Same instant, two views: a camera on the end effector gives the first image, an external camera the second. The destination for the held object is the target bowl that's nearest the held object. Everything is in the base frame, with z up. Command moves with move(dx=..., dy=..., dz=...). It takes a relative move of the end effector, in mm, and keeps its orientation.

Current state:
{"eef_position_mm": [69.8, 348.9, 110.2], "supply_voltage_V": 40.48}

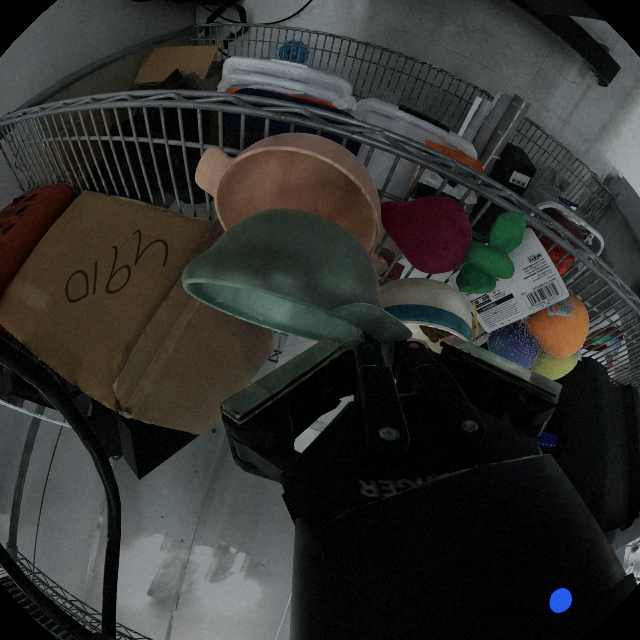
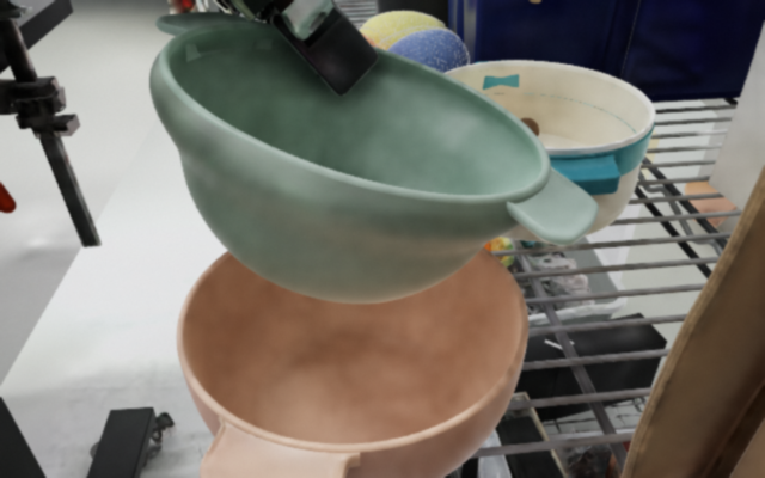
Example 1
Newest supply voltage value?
40.48 V
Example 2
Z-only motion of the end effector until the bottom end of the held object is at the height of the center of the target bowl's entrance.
move(dx=0.0, dy=0.0, dz=-20.1)
